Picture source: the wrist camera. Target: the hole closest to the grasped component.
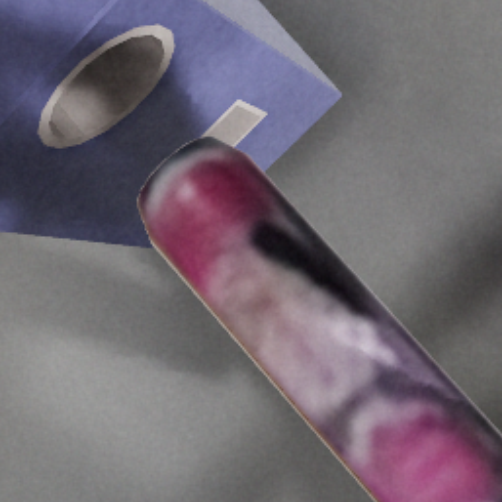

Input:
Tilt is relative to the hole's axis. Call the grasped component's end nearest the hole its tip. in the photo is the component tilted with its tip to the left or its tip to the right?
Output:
left
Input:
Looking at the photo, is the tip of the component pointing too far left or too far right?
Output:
It's pointing too far left.
